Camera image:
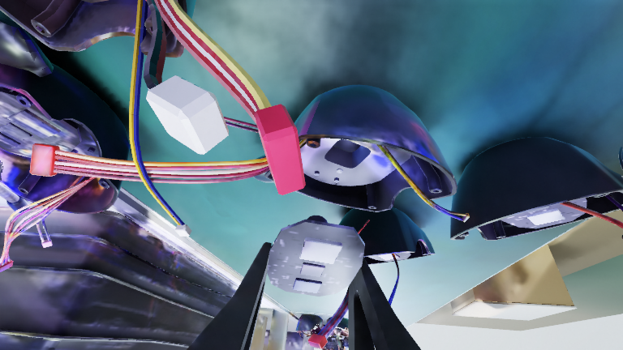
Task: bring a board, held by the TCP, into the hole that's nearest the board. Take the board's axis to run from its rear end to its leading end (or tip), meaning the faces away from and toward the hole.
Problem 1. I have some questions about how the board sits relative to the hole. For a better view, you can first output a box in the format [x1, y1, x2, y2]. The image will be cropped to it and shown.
[210, 80, 450, 320]
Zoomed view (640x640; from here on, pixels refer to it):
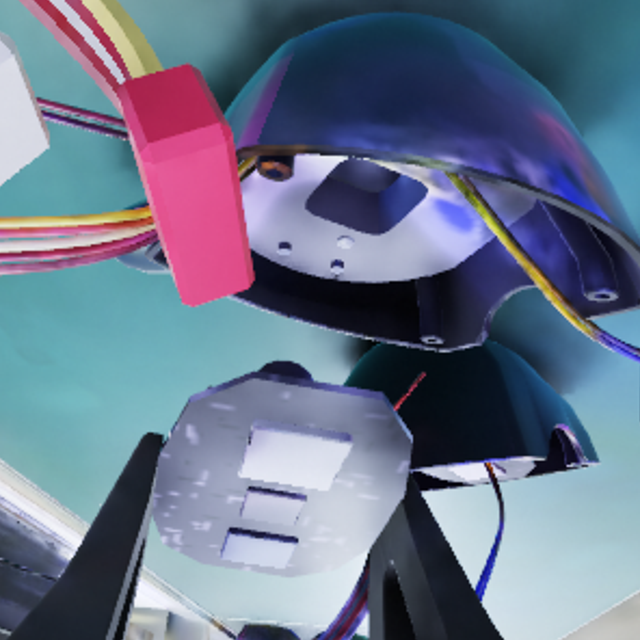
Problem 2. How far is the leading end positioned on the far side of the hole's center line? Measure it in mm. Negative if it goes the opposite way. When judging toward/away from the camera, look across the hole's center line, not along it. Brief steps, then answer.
Leading end at (283, 376), hole at (365, 198)
Gap along the axis ≈ 36.0 mm
Pushed straight in, it lands at (295, 228)
Its miss has a component of 32.1 px away from the camera
Scale that way ≈ 2.84 px/mm
Offset = 32.1 / 2.84 = 11.3 mm
So: 11.3
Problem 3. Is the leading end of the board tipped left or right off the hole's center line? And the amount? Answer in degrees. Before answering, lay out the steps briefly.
Leading end at (283, 376)
20 mm back along its center line: (277, 469)
If it were straight, that would be at (275, 478)
The difference has a component of 2.2 px right
At about 5.65 px/mm, that's 2.2 / 5.65 = 0.4 mm
Its rear end leans asin(0.4 / 20) = 1° that way, so its leading end points left
So: left, 1°
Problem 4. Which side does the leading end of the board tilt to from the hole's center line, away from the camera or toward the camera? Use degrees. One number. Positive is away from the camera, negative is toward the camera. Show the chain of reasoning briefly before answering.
If it were straight, the board would be seen about 65° from end-on
It's seen about 53° from end-on
Its rear end leans 65 - 53 = 12° toward the camera, so its leading end points away from the camera
So: 12
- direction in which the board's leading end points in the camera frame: [0.07, -0.69, 0.72]
